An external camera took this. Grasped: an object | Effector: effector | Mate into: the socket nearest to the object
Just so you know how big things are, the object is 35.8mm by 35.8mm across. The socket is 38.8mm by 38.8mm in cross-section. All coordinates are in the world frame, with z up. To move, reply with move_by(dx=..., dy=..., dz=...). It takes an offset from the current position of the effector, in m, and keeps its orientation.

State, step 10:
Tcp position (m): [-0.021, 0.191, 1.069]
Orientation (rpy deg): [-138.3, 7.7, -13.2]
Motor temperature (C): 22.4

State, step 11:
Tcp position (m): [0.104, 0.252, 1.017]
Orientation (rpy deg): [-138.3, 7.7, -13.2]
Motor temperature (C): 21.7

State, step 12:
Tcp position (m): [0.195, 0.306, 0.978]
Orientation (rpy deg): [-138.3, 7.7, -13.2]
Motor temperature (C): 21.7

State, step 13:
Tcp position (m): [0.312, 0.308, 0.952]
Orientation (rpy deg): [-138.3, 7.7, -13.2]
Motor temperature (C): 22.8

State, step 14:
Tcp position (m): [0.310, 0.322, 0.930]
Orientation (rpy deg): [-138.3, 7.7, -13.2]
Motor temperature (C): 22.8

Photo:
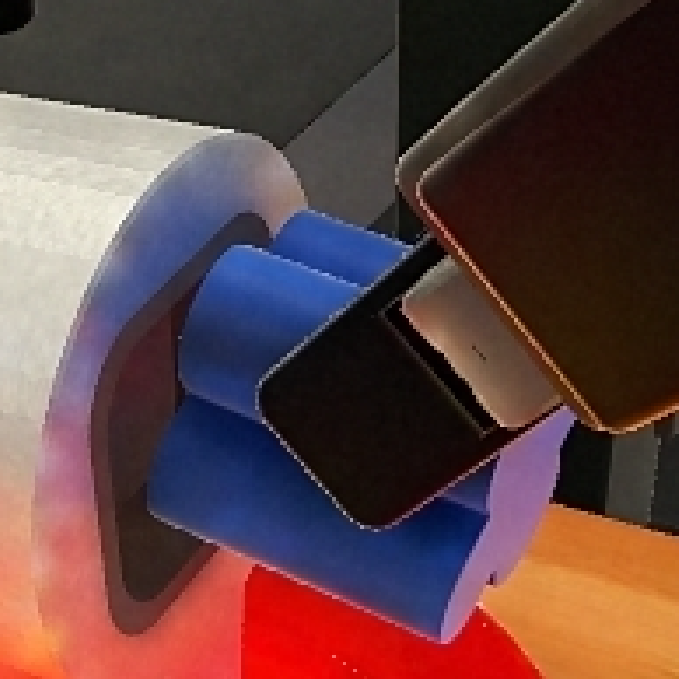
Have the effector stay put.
move_by(dx=0.000, dy=0.000, dz=0.000)
